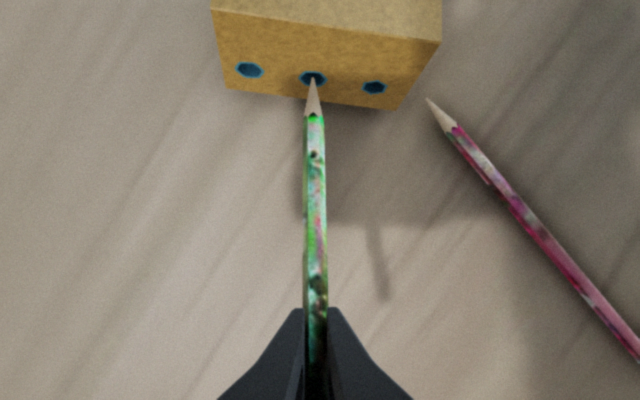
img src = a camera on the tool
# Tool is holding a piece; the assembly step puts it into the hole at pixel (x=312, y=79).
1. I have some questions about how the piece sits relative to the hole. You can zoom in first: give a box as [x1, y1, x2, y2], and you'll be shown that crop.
[250, 30, 420, 200]
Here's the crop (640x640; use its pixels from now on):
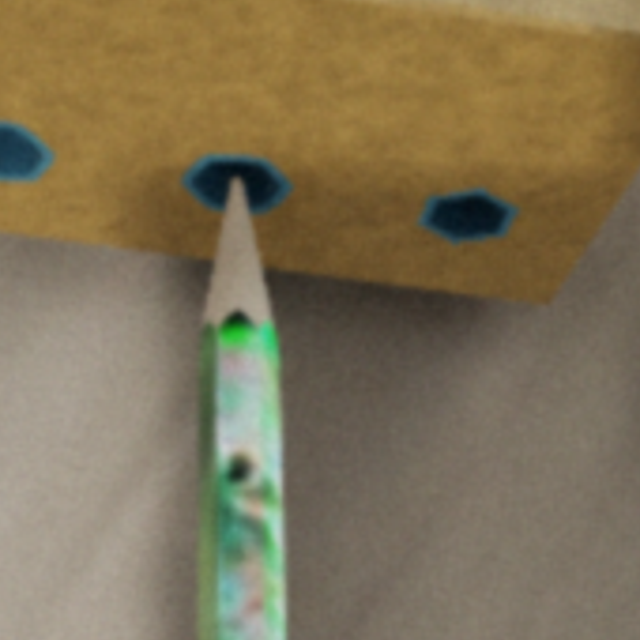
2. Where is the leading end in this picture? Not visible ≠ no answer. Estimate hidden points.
(236, 180)
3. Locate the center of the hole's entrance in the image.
(236, 184)
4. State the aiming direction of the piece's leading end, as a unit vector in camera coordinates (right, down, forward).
[-0.02, -0.92, 0.40]
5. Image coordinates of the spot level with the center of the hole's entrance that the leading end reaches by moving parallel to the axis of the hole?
(240, 134)
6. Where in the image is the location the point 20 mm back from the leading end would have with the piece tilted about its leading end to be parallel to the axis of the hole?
(219, 364)
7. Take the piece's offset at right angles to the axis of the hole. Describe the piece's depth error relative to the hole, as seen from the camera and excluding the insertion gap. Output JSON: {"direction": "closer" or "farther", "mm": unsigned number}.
{"direction": "closer", "mm": 9.3}
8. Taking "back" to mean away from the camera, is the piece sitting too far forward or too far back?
too far forward
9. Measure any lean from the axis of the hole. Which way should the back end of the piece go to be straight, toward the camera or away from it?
Away from the camera, by 9°.
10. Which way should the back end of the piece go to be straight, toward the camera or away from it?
Away from the camera, by 9°.
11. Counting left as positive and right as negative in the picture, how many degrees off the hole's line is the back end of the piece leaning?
-5°
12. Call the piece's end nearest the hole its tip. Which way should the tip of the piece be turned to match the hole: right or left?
Right
